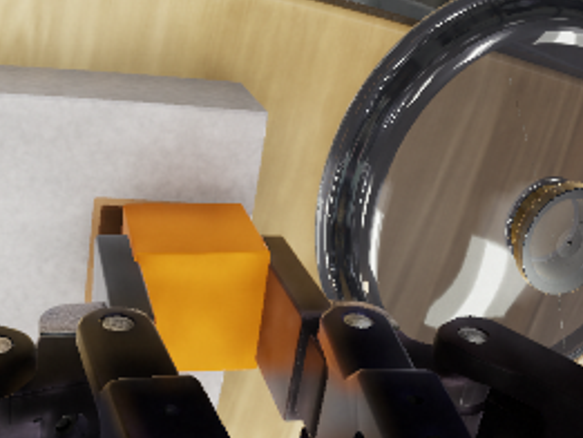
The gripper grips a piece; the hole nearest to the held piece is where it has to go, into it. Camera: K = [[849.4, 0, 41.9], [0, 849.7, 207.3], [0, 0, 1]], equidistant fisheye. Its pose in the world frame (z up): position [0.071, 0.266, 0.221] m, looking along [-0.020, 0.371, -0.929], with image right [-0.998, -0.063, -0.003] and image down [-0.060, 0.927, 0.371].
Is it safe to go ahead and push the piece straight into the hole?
Not yet. Twist the piece 4° clockwise, as seen from its back end. Move the piece 5 mm to the left and 1 mm away from the viewer. Then push it straight in.
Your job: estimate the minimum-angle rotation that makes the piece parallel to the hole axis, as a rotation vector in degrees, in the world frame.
[0, 0, 0]
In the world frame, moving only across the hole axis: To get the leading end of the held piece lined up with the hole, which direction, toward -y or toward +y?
+y
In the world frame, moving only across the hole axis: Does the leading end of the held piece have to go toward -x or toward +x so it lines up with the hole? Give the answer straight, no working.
+x
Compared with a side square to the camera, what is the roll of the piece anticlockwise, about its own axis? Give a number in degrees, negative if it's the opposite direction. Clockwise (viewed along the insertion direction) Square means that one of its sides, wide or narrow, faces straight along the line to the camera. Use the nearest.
-21
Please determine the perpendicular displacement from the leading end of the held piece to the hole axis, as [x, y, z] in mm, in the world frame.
[4.7, 2.8, 0.0]
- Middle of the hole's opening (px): (156, 266)
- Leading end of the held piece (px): (179, 258)
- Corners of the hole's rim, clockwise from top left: (101, 204), (225, 212), (207, 323), (90, 317)
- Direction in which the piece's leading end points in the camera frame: [0.00, -0.37, 0.93]
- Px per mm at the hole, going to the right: 4.5
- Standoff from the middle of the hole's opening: 1 mm
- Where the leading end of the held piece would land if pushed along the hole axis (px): (179, 256)
